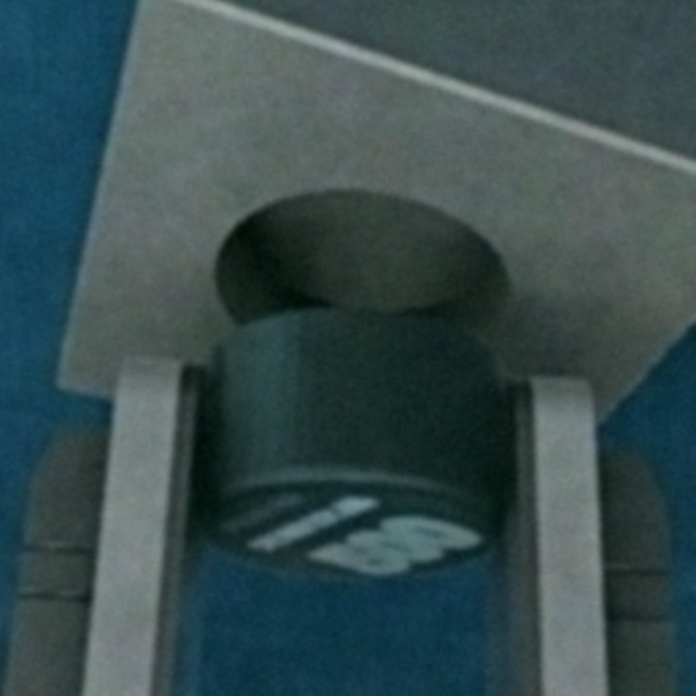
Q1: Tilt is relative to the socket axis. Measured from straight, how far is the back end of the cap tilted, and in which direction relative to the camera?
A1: 9°, away from the camera
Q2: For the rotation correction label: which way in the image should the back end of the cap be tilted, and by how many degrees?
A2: Left, 4°
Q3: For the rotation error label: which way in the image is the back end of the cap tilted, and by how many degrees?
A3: Right, 4°
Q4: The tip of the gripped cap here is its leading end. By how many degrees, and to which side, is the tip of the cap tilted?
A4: 4° to the left
